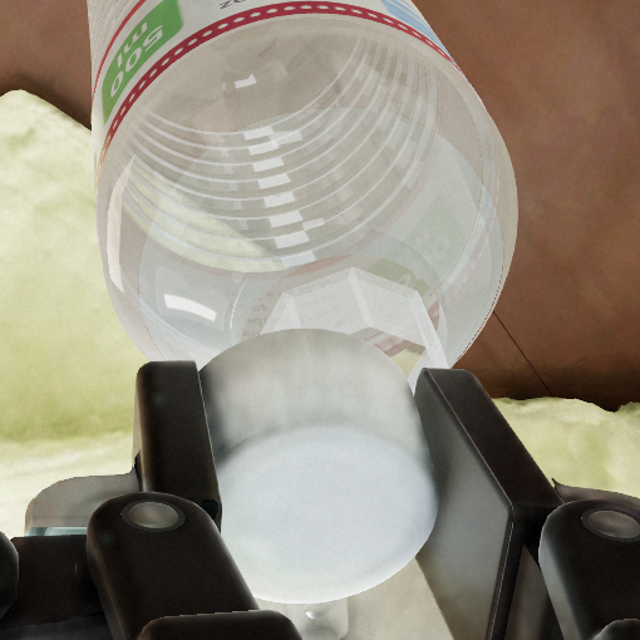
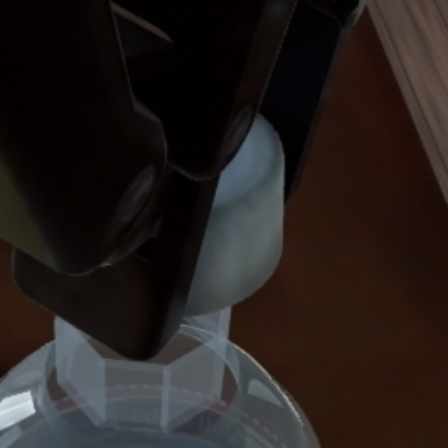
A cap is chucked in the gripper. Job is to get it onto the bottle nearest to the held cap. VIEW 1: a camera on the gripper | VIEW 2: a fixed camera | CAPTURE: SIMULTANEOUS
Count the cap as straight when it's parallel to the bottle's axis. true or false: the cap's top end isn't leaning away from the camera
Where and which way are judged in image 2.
false
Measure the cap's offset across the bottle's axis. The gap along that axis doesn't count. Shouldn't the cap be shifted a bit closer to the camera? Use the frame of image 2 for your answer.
Yes
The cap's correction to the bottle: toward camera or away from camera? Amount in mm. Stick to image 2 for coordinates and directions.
Toward camera, 8.5 mm.
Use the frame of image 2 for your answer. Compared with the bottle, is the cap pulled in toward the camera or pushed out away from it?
Pushed out
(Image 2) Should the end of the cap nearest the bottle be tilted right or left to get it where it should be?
left
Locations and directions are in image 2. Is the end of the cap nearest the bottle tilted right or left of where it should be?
right
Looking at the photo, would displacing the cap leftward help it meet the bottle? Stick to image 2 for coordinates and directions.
Yes
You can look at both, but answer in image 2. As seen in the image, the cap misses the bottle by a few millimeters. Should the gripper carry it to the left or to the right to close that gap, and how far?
To the left, 3.6 mm
